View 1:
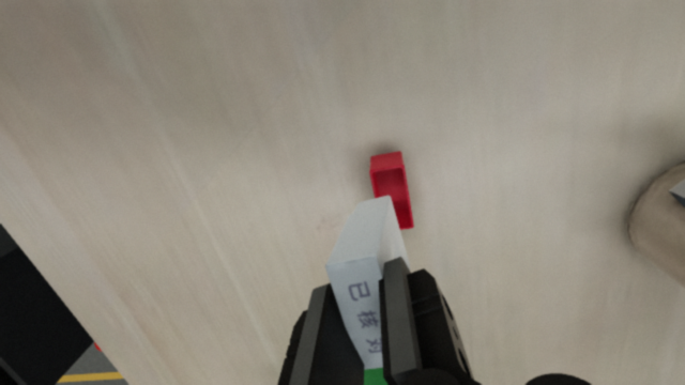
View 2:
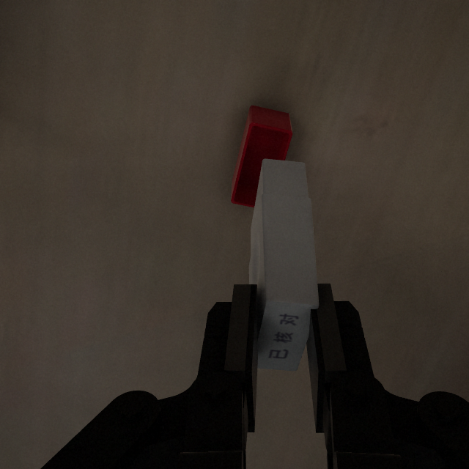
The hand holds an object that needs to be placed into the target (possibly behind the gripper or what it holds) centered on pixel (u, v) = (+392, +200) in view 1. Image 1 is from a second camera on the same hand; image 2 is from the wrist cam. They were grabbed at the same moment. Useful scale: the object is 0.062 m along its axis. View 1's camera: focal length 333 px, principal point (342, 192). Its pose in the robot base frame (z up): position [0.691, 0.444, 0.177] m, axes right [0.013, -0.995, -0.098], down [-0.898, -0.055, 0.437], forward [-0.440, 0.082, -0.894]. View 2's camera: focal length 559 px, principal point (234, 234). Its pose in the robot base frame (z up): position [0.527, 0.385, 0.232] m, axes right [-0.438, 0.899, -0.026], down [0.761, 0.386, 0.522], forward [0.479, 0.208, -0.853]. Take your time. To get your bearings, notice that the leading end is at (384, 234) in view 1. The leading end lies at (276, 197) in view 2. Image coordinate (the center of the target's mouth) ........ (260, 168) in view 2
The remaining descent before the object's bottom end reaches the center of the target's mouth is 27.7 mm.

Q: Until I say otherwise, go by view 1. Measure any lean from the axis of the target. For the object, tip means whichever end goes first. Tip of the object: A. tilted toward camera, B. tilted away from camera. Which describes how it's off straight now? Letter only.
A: B
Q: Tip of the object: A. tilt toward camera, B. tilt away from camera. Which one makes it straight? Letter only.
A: A
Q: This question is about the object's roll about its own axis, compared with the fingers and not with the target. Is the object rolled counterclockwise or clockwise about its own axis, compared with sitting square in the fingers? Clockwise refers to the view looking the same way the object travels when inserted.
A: Clockwise
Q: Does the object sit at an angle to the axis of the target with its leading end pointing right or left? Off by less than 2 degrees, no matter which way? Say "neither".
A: Right
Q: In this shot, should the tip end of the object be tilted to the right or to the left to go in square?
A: It should be tilted to the left.
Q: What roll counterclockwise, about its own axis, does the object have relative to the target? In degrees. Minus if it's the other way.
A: 6
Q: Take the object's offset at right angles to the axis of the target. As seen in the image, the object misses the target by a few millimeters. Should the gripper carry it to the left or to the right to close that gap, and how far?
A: To the right, 4.8 mm
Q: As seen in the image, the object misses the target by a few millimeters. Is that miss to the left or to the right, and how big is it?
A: To the left, 4.8 mm
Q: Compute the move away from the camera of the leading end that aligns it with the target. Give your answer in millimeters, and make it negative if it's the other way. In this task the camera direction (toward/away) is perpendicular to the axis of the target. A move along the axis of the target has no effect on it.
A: -2.8
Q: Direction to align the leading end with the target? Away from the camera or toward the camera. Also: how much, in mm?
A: Toward, 2.8 mm
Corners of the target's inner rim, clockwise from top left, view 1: (371, 172), (402, 166), (412, 226), (383, 230)
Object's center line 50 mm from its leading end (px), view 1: (372, 292)
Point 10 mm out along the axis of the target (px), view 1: (393, 209)
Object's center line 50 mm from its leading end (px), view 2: (281, 306)
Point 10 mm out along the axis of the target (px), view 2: (261, 179)
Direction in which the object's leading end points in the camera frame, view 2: [0.03, -0.70, 0.71]
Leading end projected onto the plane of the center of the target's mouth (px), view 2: (274, 166)
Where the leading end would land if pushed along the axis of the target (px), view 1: (383, 205)
